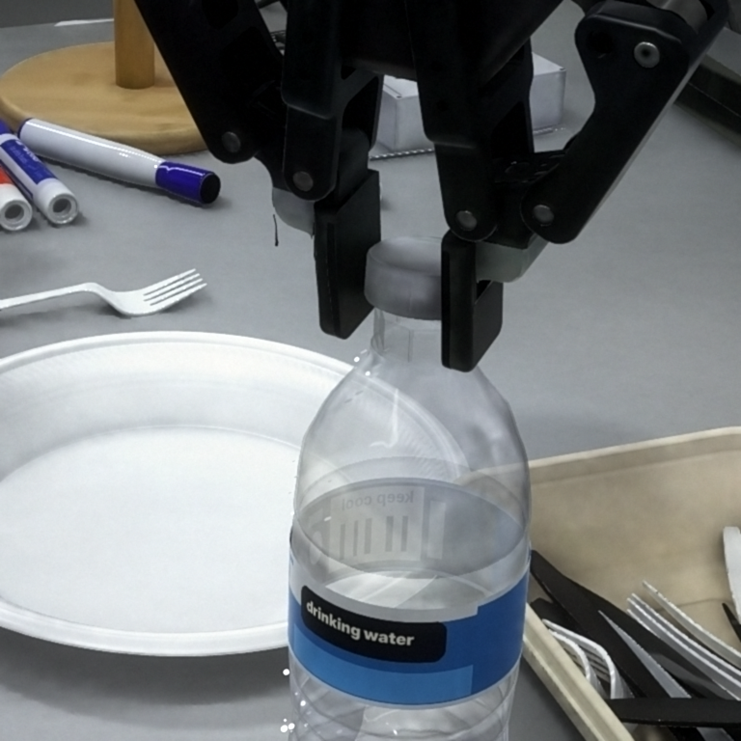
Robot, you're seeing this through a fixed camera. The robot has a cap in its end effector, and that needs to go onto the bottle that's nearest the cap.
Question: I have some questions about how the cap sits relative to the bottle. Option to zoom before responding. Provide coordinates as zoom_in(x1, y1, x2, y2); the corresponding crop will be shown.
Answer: zoom_in(290, 210, 490, 410)
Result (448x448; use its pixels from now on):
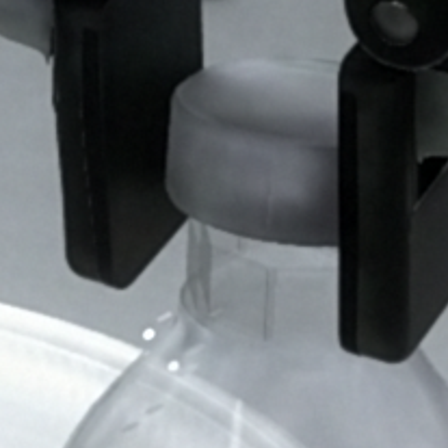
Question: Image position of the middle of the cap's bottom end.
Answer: [300, 202]
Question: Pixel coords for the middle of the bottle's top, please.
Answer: [298, 226]
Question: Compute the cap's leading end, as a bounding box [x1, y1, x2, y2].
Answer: [164, 155, 436, 252]
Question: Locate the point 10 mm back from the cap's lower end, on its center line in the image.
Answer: [308, 115]
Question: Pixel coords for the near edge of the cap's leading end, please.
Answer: [298, 250]
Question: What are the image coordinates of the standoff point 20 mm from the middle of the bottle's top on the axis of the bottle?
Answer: [308, 57]
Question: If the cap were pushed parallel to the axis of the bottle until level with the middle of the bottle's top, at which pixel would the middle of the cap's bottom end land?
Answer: [299, 227]
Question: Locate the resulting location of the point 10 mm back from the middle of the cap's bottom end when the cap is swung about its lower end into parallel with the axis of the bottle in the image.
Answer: [305, 118]
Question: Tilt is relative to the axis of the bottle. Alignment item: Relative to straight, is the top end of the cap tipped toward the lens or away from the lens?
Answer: The top end is tipped 6° away from the lens.
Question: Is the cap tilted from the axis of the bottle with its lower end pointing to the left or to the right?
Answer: Left
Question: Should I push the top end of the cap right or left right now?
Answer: Left
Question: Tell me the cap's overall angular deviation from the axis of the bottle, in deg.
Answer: 6°
